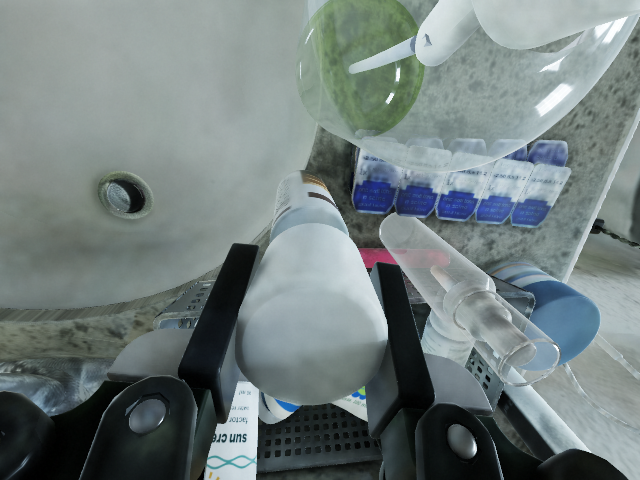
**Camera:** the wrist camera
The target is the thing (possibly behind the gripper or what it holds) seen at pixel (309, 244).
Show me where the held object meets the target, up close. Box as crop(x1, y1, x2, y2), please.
crop(180, 130, 510, 460)
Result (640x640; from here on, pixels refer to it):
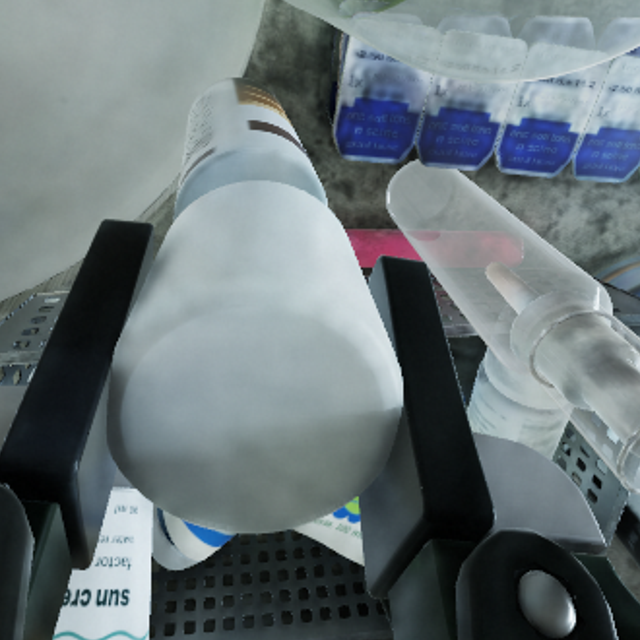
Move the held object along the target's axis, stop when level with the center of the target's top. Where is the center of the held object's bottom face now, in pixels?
[247, 212]
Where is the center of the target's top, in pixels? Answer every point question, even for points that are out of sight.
[251, 221]
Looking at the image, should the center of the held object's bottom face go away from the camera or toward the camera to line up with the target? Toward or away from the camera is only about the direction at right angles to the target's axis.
away
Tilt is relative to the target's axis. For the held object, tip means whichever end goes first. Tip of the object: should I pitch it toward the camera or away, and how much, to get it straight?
Toward, 6.9°
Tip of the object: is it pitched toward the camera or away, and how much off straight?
Away, 6.9°
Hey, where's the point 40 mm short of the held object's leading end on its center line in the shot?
[252, 425]
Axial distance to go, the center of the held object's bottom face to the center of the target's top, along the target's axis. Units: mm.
26.4 mm
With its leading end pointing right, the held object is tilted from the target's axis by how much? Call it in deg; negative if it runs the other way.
3.7
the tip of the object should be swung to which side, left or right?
left
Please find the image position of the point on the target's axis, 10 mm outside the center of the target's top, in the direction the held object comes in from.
[254, 241]
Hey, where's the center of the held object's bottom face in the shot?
[256, 273]
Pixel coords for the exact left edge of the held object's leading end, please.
[159, 285]
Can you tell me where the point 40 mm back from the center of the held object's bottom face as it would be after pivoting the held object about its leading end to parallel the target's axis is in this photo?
[281, 455]
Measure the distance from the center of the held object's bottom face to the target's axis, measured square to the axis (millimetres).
2.4 mm
